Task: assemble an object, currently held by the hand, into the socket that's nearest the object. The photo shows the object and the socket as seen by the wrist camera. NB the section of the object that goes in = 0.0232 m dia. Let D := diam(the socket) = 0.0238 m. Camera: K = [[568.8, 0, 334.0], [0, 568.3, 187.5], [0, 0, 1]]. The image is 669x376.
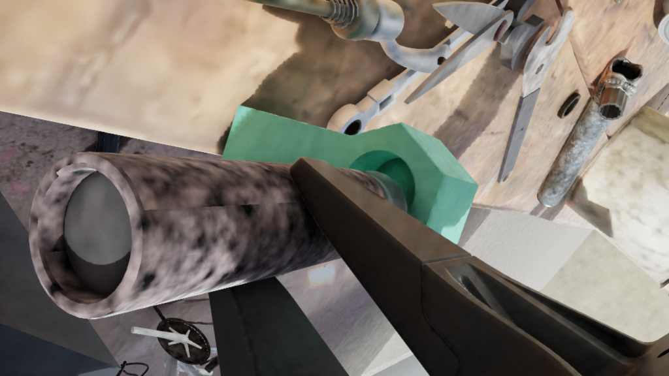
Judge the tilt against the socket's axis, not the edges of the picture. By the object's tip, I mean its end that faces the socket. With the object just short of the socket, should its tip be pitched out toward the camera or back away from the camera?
Out toward the camera
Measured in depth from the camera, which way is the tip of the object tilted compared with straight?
Away from the camera
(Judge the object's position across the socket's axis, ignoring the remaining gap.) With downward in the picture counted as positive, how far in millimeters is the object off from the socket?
+6.1 mm
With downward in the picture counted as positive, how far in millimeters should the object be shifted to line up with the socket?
-6.1 mm
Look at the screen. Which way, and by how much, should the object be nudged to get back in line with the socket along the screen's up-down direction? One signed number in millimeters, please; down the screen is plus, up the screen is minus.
-6.1 mm
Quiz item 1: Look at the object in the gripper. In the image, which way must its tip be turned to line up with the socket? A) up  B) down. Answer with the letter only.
B
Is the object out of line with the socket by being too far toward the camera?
Yes
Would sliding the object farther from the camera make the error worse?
No
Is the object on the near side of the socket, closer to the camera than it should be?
Yes
